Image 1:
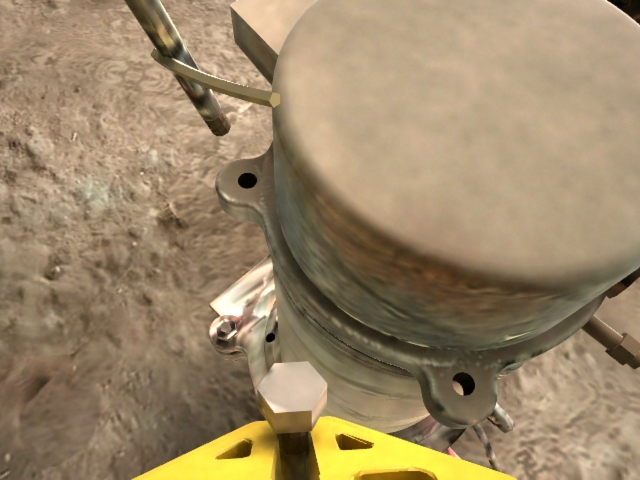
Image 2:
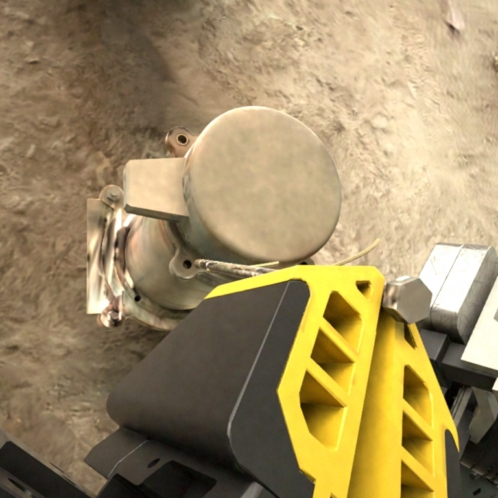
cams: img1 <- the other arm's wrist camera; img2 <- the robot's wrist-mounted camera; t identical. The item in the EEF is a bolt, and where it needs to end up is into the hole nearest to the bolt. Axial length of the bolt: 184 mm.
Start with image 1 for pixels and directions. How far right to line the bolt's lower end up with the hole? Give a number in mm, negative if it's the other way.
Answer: 4.5
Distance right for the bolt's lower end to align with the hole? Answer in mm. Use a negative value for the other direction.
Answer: 4.5
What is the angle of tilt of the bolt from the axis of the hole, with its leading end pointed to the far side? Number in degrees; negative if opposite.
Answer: 6
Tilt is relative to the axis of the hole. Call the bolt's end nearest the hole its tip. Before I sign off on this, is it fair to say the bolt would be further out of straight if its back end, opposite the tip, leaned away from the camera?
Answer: No
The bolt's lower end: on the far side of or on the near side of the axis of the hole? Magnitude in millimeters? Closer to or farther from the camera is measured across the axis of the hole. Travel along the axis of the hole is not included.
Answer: near side, 1.4 mm
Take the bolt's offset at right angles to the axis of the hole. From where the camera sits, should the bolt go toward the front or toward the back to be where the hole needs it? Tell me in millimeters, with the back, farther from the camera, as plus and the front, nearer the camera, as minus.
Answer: +1.4 mm
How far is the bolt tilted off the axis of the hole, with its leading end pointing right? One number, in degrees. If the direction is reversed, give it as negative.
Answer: 12
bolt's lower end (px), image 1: (221, 128)
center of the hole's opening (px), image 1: (247, 180)
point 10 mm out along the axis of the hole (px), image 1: (244, 161)
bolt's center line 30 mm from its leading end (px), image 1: (172, 48)
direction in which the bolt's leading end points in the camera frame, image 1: [0.15, 0.33, 0.93]
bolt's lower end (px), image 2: (198, 263)
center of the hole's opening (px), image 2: (187, 264)
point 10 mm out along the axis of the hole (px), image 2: (191, 261)
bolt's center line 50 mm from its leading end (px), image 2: (225, 268)
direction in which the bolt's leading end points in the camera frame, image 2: [-0.36, -0.02, 0.93]
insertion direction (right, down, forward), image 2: [-0.39, 0.22, 0.90]
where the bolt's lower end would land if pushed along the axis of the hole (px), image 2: (185, 271)
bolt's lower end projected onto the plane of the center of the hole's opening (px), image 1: (233, 186)
